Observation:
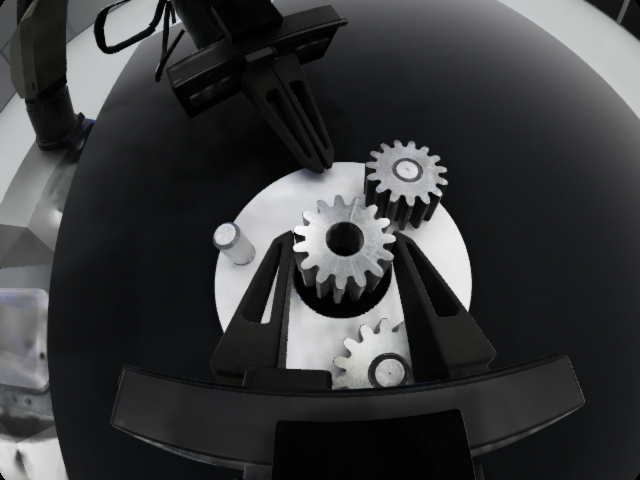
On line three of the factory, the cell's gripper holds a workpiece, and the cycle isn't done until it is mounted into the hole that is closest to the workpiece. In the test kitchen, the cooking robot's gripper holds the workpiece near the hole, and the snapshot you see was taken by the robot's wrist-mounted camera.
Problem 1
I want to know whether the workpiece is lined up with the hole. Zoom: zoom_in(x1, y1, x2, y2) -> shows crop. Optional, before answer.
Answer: zoom_in(260, 180, 440, 360)
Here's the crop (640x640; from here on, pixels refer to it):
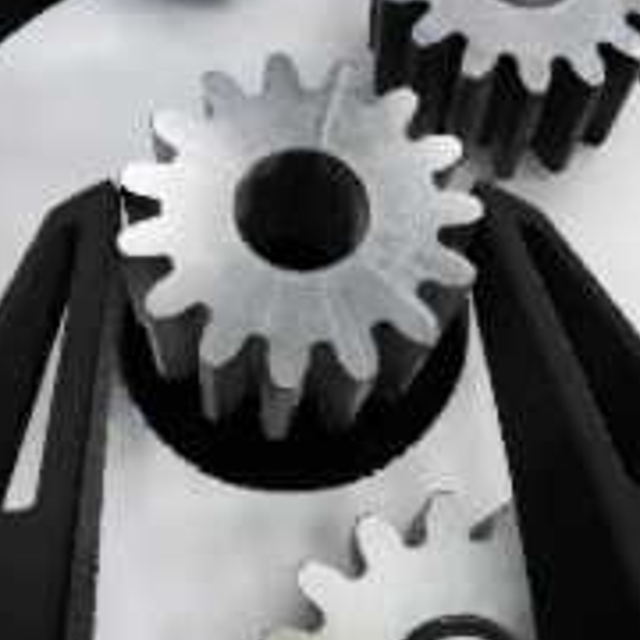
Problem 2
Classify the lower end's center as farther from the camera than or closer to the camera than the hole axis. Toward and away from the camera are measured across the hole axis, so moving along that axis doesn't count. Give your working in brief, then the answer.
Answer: Lower end at (289, 288), hole at (289, 314)
Gap along the axis ≈ 3.7 mm
Pushed straight in, it lands at (289, 297)
Its miss has a component of 16.8 px farther from the camera
Scale that way ≈ 6.72 px/mm
Offset = 16.8 / 6.72 = 2.5 mm
=> farther
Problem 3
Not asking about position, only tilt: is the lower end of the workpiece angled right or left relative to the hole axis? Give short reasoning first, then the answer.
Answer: Lower end at (289, 288)
20 mm back along its center line: (298, 230)
If it were straight, that would be at (283, 230)
The difference has a component of 14.5 px right
At about 8.45 px/mm, that's 14.5 / 8.45 = 1.7 mm
Its upper end leans asin(1.7 / 20) = 5° that way, so its lower end points left
=> left
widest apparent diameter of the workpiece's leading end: 304 px
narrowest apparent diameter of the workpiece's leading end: 283 px
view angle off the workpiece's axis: 20°
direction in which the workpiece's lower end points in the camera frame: [0.02, 0.42, 0.91]
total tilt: 5°
